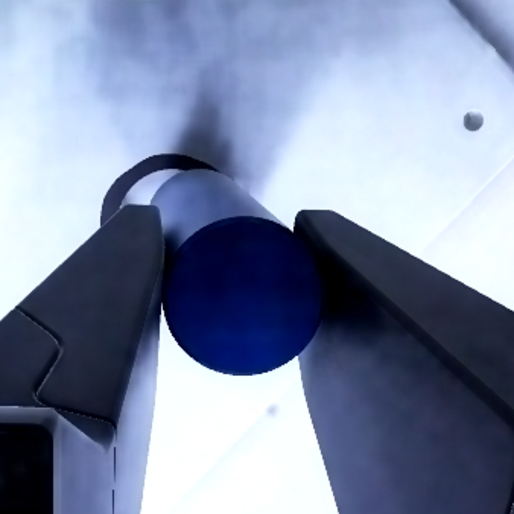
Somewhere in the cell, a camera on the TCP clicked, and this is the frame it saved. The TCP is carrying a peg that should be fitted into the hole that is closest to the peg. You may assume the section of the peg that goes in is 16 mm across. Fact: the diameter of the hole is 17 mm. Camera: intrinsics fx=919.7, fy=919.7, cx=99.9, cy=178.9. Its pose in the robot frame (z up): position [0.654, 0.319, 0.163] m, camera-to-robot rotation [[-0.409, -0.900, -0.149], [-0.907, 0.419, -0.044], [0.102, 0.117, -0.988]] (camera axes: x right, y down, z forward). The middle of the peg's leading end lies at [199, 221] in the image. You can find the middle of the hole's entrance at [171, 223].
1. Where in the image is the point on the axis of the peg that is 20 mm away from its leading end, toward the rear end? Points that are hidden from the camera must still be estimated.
[212, 244]
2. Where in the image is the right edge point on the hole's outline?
[225, 222]
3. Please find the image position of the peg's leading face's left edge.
[146, 221]
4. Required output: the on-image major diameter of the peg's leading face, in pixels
106 px
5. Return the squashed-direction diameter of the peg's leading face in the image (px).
104 px
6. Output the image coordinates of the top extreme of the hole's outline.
[172, 168]
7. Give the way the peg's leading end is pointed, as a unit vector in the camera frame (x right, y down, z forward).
[0.02, -0.10, 0.99]
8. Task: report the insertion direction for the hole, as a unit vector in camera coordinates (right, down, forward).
[-0.10, -0.12, 0.99]
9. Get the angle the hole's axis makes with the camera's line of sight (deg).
14 degrees
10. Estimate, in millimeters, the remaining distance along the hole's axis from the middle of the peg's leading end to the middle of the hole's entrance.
Can't tell exactly when looking along the axis: roughly 0 to 9 mm. A side view would settle it.
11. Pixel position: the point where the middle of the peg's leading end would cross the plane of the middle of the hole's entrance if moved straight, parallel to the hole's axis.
[192, 216]
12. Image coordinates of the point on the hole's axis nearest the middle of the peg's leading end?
[177, 229]
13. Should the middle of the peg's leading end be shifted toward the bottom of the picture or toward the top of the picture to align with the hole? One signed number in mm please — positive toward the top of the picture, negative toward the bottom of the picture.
-1
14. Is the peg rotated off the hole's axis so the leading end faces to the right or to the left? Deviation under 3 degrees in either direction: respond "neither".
right
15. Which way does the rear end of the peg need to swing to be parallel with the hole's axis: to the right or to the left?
right
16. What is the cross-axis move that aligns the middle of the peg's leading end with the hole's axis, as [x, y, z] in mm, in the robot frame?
[0.3, 3.5, 0.0]
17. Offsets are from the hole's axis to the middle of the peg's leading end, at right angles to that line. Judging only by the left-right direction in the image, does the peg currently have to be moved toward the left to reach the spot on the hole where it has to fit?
Yes
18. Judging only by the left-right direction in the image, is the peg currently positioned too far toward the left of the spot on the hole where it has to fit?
No
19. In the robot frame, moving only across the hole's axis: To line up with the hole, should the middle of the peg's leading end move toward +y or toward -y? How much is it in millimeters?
+y, 3 mm
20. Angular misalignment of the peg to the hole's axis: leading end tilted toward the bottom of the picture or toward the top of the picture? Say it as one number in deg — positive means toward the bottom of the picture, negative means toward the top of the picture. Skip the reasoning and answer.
1
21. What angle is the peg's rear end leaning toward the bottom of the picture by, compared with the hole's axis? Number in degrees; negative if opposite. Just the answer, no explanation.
-1
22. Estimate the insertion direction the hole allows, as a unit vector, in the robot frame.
[0.00, 0.00, -1.00]
